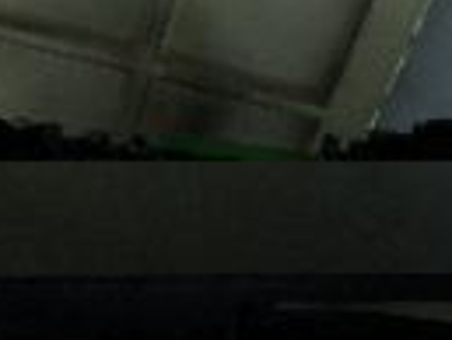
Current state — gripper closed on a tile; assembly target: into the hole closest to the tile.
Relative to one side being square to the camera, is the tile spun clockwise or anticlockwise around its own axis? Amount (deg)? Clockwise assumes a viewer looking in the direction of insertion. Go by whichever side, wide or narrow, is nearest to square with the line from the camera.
10° clockwise
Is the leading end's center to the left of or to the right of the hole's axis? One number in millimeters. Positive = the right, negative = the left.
3.6
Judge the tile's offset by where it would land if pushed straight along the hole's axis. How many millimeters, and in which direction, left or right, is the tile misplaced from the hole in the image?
3.6 mm, right
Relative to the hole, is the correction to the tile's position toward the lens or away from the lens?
Away from the lens
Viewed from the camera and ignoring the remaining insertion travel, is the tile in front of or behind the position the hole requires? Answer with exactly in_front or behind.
in_front
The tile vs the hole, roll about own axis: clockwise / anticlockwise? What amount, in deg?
6° anticlockwise
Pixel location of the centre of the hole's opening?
(213, 170)
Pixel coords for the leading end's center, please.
(236, 216)
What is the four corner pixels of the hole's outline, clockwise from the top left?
(150, 76), (322, 121), (268, 251), (111, 216)
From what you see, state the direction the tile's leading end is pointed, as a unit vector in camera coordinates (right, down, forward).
[-0.03, -0.50, 0.87]
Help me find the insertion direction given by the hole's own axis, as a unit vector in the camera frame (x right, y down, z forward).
[-0.03, -0.50, 0.86]
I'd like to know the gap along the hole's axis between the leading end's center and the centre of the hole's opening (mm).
13.1
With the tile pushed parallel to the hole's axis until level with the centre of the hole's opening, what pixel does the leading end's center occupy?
(235, 165)
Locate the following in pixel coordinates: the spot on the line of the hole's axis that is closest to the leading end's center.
(211, 222)
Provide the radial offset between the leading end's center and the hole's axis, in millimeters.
3.7
